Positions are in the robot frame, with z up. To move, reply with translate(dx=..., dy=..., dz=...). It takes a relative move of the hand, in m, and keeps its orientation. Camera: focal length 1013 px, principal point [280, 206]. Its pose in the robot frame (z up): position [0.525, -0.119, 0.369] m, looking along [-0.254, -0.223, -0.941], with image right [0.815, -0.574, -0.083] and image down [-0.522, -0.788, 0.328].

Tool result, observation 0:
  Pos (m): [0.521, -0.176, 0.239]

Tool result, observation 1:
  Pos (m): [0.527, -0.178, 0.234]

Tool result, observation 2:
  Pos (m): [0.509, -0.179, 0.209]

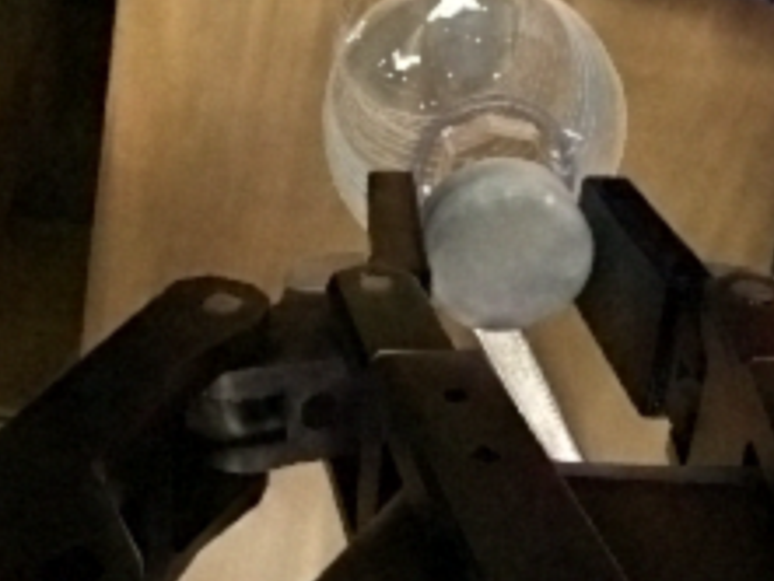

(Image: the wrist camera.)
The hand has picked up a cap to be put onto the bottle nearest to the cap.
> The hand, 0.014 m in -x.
translate(dx=-0.014, dy=0.000, dz=0.000)
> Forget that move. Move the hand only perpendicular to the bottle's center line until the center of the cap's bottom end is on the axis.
translate(dx=0.004, dy=0.002, dz=0.000)
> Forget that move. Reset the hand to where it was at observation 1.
translate(dx=0.018, dy=0.001, dz=0.025)
